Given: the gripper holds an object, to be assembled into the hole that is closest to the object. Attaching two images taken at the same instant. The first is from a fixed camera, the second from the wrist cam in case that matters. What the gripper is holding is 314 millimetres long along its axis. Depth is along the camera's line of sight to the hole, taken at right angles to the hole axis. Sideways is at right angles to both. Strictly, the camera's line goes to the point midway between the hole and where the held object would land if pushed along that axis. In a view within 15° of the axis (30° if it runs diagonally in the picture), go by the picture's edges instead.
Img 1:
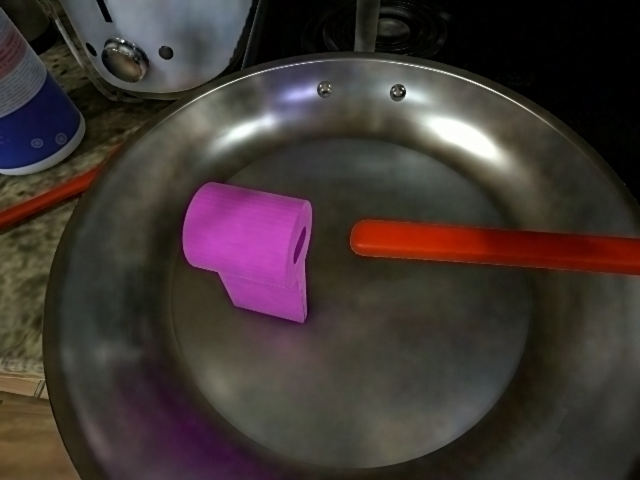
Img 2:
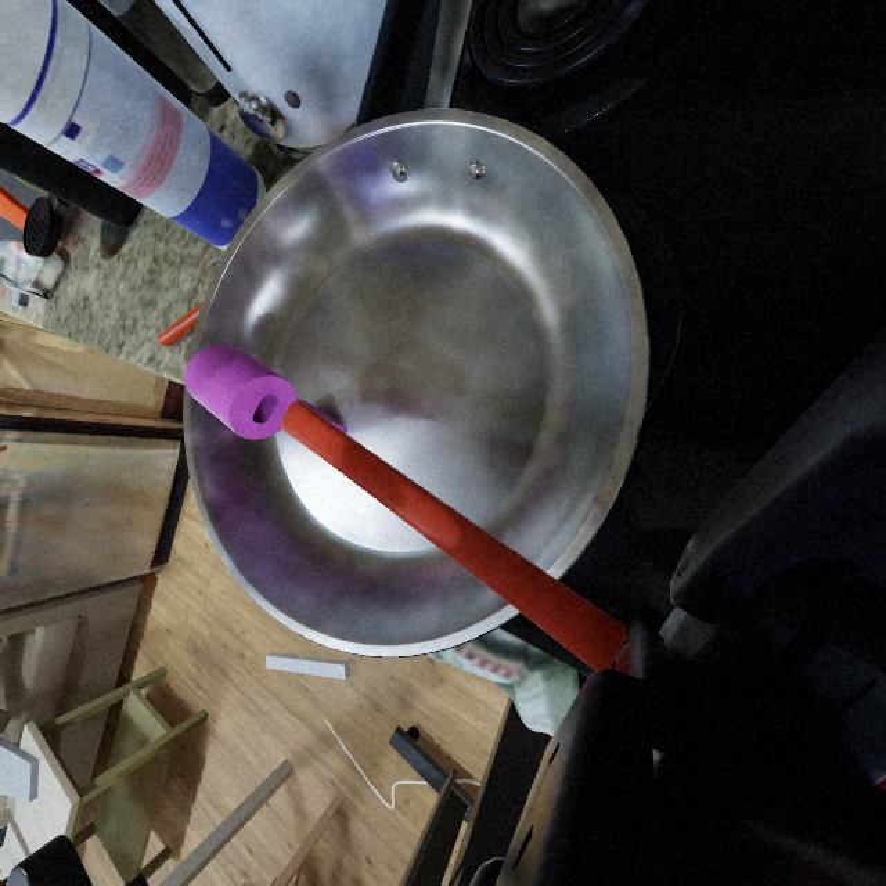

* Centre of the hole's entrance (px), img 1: [299, 244]
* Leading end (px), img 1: [351, 236]
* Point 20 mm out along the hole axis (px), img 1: [344, 254]
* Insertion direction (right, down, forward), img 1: [-0.97, -0.20, 0.16]
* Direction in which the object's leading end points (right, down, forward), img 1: [-0.96, -0.07, 0.27]
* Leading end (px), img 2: [288, 413]
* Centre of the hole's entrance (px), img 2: [265, 408]
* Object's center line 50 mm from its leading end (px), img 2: [346, 455]
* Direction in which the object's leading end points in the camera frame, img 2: [-0.75, -0.41, 0.52]
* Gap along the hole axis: 21.2 mm
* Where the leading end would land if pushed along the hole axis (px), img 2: [264, 395]
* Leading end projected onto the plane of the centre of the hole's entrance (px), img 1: [303, 226]

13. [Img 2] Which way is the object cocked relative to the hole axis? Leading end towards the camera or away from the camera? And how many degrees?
Away, 10°

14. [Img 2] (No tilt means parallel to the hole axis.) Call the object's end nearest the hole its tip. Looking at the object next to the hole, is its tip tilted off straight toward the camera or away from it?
Its tip is tilted off away from the camera.

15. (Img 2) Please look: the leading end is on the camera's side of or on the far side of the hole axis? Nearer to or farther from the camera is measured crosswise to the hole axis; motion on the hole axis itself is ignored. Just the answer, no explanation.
Camera's side

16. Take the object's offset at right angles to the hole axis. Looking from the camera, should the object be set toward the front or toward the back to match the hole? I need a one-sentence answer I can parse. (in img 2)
It should be set toward the back.
